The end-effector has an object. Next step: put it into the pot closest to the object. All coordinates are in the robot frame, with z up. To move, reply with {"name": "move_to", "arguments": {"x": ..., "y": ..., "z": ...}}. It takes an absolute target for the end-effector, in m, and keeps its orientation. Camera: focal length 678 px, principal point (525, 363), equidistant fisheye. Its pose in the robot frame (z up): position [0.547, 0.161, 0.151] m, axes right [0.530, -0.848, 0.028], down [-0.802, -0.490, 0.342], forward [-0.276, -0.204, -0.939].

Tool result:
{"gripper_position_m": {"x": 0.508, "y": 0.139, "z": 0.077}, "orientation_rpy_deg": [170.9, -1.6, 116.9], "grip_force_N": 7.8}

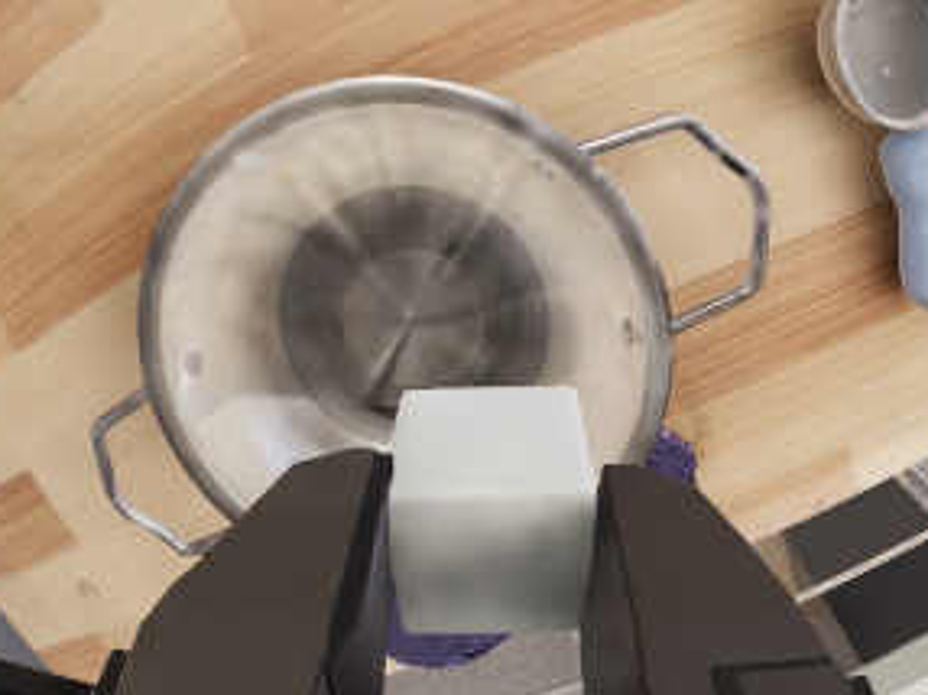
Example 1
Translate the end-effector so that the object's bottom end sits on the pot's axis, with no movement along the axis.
{"name": "move_to", "arguments": {"x": 0.504, "y": 0.158, "z": 0.077}}

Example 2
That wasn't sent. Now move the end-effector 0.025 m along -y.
{"name": "move_to", "arguments": {"x": 0.508, "y": 0.114, "z": 0.077}}
